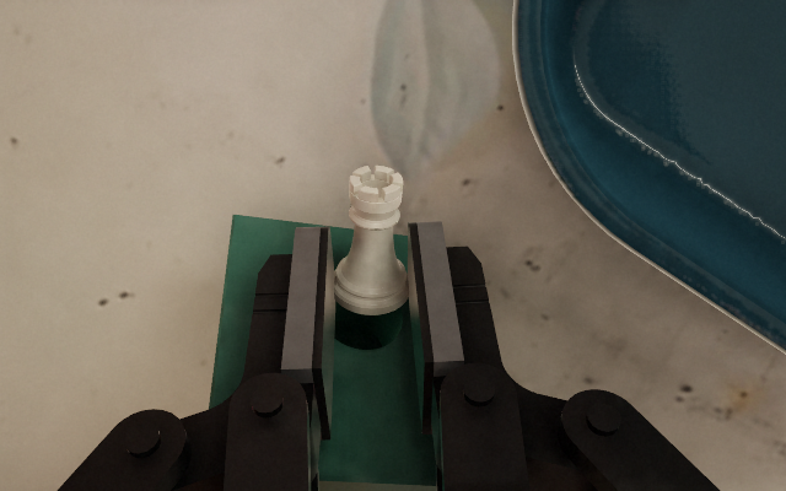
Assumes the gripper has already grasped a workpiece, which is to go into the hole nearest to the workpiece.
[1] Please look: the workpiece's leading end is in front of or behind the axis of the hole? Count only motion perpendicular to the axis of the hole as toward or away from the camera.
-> Behind

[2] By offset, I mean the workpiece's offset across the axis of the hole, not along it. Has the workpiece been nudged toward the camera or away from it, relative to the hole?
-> Away from it

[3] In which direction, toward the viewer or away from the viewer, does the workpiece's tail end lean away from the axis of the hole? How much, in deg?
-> Away, 10°

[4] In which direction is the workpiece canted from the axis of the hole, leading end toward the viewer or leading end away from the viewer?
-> Toward

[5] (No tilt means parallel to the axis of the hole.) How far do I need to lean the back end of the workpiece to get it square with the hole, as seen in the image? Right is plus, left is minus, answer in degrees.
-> 13°

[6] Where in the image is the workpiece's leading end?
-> (370, 290)

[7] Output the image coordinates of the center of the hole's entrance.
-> (361, 313)

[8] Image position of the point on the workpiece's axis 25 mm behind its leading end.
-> (375, 195)

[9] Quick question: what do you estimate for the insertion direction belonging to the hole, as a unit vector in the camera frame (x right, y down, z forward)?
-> [-0.24, 0.63, 0.74]

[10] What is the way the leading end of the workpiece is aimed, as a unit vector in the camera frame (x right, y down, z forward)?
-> [-0.06, 0.79, 0.60]

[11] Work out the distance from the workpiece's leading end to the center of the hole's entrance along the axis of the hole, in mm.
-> 5.4 mm

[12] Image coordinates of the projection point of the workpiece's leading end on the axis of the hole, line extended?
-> (366, 299)

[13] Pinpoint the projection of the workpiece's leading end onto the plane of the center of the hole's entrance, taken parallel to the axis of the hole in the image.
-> (365, 304)
